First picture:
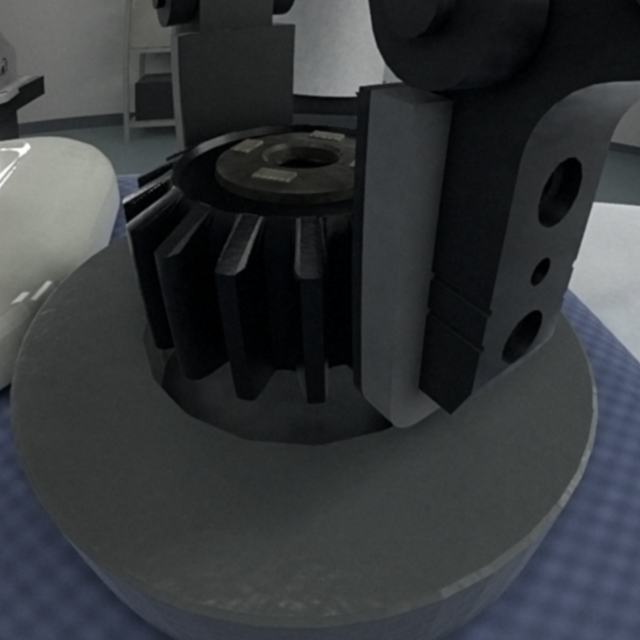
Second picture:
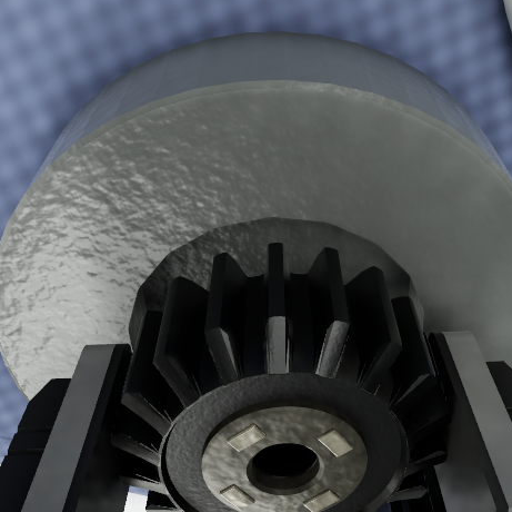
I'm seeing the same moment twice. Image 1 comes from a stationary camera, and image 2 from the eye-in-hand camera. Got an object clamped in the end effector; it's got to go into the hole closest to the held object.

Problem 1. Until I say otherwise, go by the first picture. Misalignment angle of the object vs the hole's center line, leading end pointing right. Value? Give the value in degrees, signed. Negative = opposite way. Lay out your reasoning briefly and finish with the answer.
Leading end at [302, 287]
20 mm back along its center line: [302, 171]
If it were straight, that would be at [308, 170]
The difference has a component of 5.3 px left
At about 6.88 px/mm, that's 5.3 / 6.88 = 0.8 mm
Its tail end leans asin(0.8 / 20) = 2° that way, so its leading end points right
So: +2
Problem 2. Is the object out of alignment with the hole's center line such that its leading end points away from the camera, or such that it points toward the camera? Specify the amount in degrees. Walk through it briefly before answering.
If it were straight, the object would be seen about 57° from end-on
It's seen about 56° from end-on
Its tail end leans 57 - 56 = 1° toward the camera, so its leading end points away from the camera
So: Away, 1 degree
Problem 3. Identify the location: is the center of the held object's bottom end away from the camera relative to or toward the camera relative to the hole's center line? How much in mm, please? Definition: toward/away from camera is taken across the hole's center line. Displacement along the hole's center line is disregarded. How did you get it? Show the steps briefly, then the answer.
The first picture: leading end at [302, 287], hole at [302, 316]
The second picture: leading end at [282, 362], hole at [278, 339]
Let g be the gap along the axis, d the offset away from the first picture's camera, and s the offset to the right in the first picture
s ≈ 0.0 mm
In the first picture it looks 4.7 mm out along the axis: 0.8 g + 0.6 d = 4.7
In the second picture it looks 0.6 mm across the axis (right is positive): 0.85 d - 0.52 s = 0.6
Solving: g = 5.3 mm, d = 0.7 mm
So: Away, 0.7 mm
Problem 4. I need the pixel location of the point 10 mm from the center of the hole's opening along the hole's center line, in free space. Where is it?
[303, 264]
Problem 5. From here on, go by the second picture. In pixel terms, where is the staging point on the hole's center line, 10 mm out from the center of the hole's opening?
[279, 381]
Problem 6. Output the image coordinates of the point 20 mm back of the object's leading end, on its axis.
[284, 455]
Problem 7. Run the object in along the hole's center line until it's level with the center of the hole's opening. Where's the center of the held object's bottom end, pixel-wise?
[282, 341]
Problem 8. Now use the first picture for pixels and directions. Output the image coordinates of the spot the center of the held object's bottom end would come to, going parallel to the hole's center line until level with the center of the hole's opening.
[302, 313]
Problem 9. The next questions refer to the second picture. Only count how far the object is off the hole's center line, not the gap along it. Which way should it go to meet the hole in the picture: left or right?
Left
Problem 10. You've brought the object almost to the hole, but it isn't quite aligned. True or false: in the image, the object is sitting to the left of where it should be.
False
